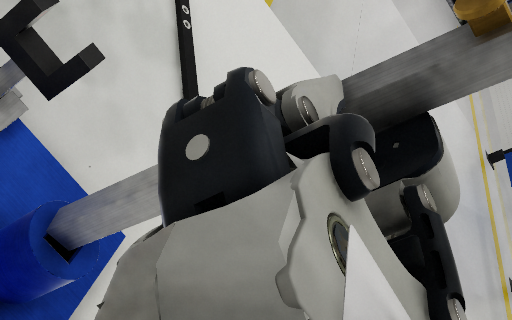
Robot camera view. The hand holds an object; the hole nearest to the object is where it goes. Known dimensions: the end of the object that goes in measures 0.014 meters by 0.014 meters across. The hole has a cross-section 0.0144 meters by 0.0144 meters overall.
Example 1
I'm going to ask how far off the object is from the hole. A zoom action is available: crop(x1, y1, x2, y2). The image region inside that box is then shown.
crop(10, 180, 130, 300)
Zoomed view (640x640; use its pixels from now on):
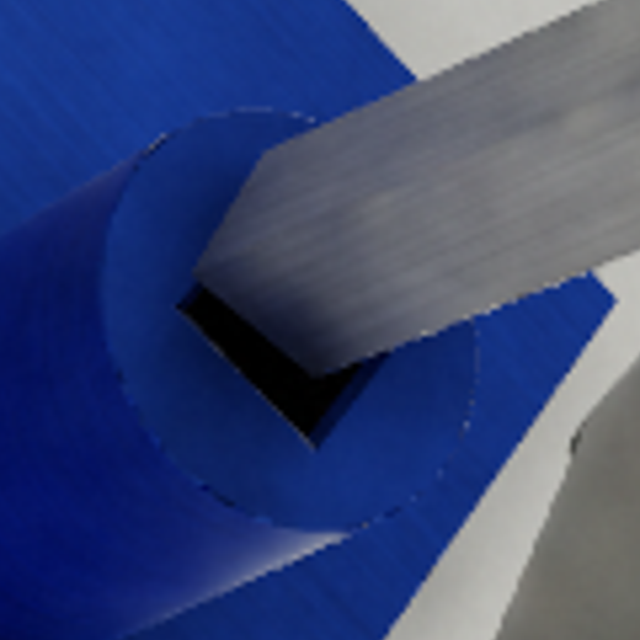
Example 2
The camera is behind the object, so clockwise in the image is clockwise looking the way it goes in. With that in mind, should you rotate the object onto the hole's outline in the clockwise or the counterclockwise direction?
Rotate it in the clockwise direction.
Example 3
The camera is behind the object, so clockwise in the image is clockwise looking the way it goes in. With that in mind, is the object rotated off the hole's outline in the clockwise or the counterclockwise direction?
It's rotated off in the counterclockwise direction.
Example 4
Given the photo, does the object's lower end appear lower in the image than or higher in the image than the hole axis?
higher
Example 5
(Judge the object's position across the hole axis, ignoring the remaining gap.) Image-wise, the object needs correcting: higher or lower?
Lower
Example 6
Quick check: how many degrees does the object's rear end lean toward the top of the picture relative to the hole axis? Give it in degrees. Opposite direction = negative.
-4
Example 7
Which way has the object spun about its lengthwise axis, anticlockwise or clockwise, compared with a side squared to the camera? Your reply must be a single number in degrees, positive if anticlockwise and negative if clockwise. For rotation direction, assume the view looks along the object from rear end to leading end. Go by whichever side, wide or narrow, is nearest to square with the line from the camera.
+31
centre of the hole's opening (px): (299, 314)
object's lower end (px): (288, 264)
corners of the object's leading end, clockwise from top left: (263, 148), (384, 254), (313, 383), (185, 276)
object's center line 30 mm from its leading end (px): (535, 160)
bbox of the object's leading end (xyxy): [185, 148, 384, 383]
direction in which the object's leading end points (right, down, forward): [-0.80, 0.33, 0.51]
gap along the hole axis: 1.2 mm
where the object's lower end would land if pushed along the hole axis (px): (279, 269)
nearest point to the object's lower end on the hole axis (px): (308, 310)
